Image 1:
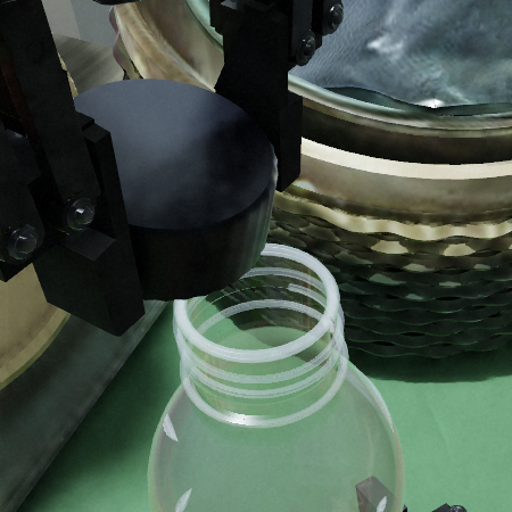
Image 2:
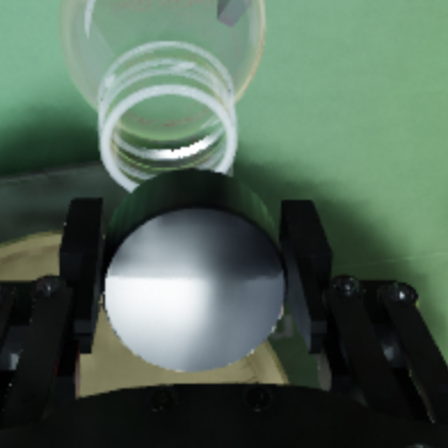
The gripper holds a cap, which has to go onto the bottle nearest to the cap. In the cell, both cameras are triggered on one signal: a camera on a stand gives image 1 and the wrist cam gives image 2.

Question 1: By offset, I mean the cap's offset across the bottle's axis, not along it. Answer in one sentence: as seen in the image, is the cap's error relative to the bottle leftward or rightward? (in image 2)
Its error is rightward.

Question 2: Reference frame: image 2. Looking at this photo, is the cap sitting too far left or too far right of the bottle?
It's sitting too far right.

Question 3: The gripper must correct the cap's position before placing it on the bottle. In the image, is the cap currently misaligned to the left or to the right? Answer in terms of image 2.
To the right

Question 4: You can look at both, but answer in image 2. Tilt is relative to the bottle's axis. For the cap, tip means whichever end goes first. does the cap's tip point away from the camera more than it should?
yes

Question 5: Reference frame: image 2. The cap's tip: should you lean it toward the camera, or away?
toward

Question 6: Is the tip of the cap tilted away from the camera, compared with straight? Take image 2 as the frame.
Yes

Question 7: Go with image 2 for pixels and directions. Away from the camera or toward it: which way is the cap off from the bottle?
away
